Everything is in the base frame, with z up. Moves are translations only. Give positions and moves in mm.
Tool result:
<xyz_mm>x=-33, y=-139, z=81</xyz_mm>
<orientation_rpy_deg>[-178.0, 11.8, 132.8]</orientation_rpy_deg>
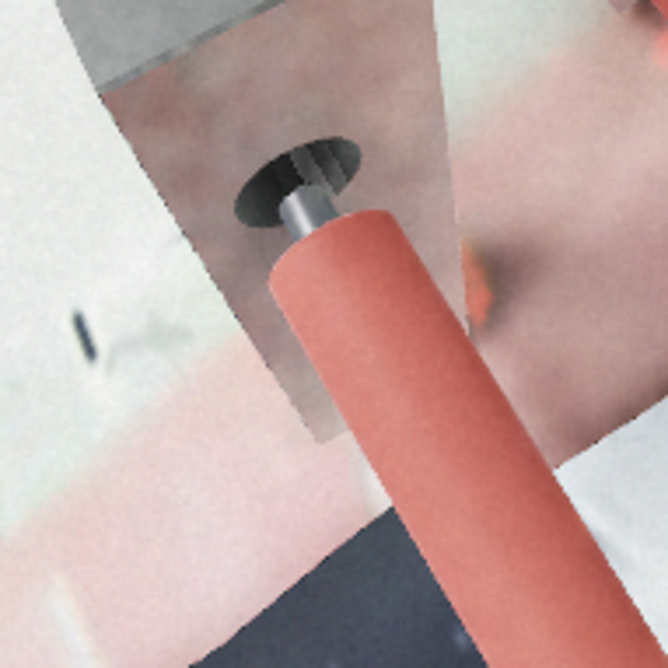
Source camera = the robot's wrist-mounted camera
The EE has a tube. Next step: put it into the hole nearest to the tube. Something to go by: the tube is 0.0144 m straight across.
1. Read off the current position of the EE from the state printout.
x=-33, y=-139, z=81
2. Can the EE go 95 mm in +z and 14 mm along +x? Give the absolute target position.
x=-19, y=-139, z=176
